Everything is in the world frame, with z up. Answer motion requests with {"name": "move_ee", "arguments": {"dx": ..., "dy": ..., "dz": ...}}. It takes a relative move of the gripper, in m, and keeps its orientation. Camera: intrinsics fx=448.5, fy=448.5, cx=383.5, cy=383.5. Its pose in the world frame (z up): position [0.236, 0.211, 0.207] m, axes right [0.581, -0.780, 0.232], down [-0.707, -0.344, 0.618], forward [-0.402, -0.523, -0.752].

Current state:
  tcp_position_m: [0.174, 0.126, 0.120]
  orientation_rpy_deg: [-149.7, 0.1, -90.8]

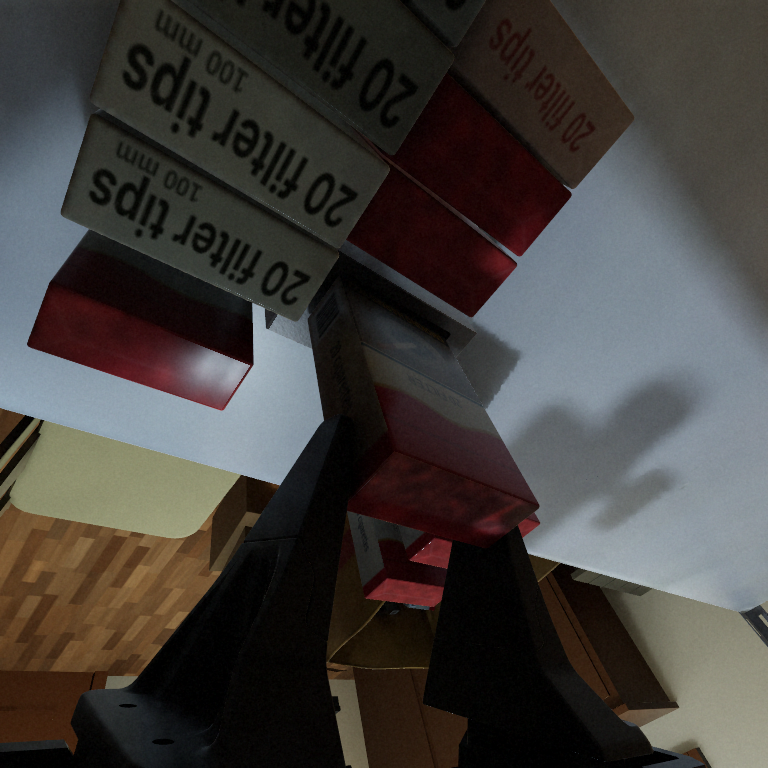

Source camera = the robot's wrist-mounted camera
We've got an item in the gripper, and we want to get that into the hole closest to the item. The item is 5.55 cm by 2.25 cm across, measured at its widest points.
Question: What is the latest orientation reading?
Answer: [-149.7, 0.1, -90.8]
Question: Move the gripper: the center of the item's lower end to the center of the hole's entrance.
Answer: {"name": "move_ee", "arguments": {"dx": 0.001, "dy": -0.004, "dz": -0.003}}
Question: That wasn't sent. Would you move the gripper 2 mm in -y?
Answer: {"name": "move_ee", "arguments": {"dx": 0.000, "dy": -0.002, "dz": 0.000}}
